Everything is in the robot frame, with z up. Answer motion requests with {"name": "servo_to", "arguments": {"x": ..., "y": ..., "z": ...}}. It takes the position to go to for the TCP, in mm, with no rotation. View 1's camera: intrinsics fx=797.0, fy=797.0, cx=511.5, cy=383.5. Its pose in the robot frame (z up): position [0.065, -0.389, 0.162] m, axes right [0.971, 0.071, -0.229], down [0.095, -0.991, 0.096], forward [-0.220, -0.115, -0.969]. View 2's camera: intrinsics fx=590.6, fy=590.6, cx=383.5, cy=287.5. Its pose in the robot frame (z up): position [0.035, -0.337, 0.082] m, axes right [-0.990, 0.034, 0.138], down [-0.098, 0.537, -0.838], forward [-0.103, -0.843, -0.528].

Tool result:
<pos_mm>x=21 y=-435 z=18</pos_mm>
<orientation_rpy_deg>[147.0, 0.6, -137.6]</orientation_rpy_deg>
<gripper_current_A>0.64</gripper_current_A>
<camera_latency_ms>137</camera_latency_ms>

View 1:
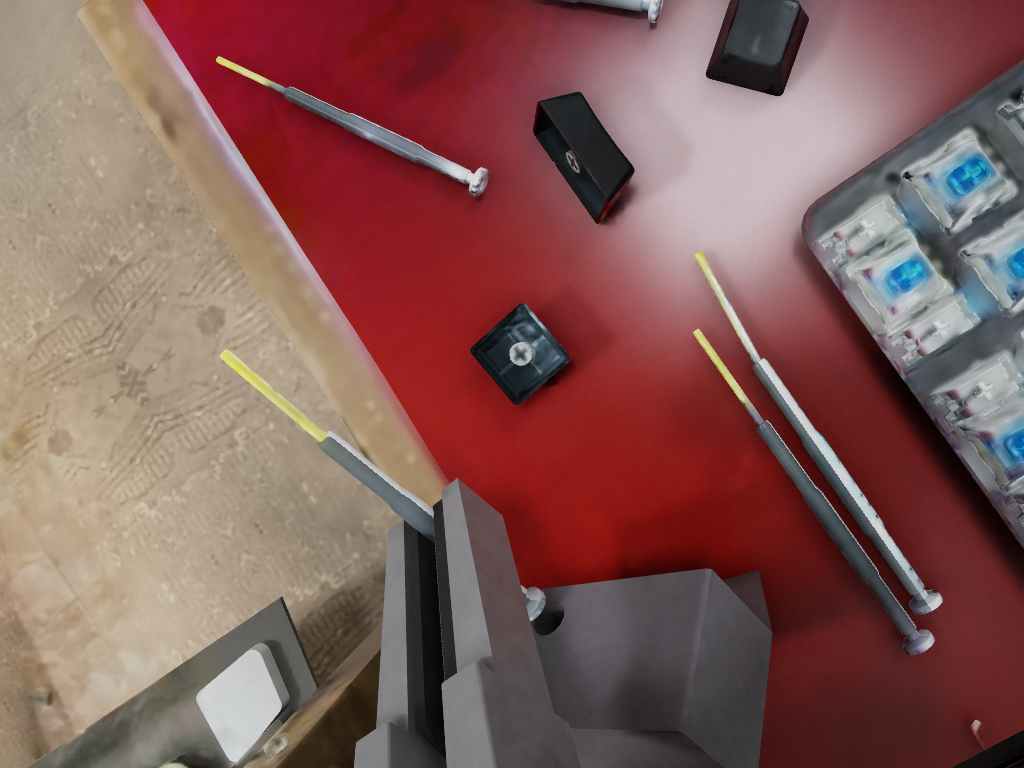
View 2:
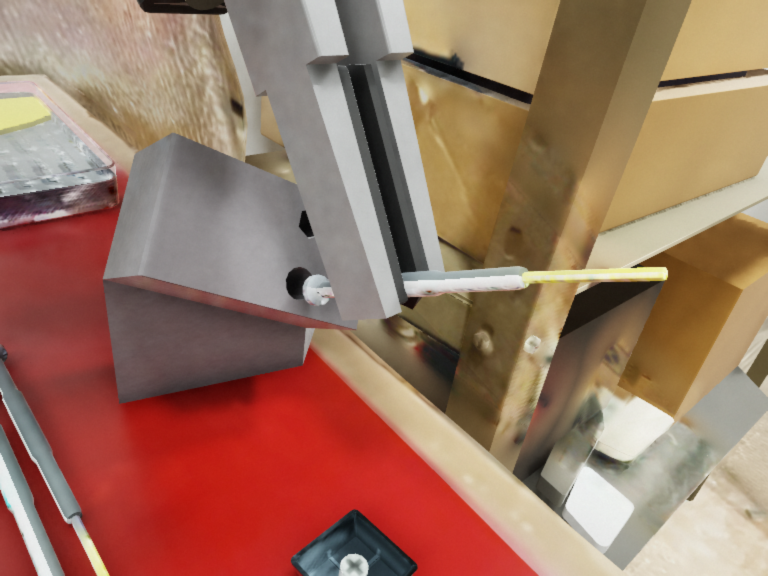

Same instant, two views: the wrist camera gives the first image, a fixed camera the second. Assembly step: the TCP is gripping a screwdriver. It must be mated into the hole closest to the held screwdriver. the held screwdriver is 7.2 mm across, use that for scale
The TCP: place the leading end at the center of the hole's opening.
{"name": "servo_to", "arguments": {"x": 24, "y": -437, "z": 18}}
